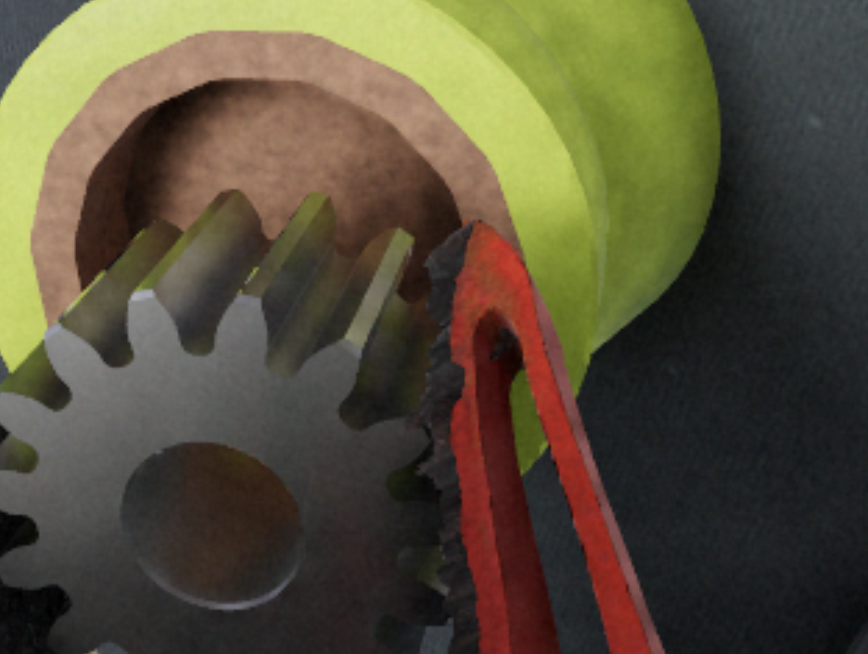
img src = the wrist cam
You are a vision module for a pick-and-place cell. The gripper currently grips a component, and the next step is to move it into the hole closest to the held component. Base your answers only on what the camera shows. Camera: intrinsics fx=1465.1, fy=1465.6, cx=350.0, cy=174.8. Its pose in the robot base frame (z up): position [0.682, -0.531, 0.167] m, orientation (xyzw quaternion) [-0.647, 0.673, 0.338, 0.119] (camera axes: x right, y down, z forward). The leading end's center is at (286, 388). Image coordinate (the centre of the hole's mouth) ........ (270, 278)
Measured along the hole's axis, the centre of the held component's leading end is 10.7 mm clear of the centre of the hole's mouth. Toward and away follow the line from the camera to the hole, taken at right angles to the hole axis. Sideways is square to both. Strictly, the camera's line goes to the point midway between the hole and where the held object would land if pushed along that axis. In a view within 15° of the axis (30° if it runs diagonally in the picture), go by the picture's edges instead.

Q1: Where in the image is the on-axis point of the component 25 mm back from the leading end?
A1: (212, 525)

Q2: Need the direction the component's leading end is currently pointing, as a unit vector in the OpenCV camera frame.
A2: [0.20, -0.32, 0.93]

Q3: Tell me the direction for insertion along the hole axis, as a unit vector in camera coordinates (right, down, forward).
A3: [0.21, -0.32, 0.92]

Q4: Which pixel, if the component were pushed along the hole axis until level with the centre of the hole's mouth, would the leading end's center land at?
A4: (312, 342)

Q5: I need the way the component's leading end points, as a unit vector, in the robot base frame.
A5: [0.02, 0.43, -0.90]

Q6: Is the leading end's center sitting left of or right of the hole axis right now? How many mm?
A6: right, 7.2 mm

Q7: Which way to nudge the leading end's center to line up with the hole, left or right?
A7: left

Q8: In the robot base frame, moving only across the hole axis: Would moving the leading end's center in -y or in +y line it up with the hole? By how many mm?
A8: +y, 3.0 mm

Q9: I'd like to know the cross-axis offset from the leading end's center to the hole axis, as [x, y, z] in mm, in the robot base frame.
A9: [7.5, 3.0, 1.5]

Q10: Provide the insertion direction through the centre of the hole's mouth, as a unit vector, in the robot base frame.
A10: [0.02, 0.42, -0.91]

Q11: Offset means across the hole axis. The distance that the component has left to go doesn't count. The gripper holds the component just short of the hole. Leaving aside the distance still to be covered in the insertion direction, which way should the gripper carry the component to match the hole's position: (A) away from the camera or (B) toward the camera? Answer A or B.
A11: B

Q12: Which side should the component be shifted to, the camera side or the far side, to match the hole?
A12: The camera side, 3.9 mm.
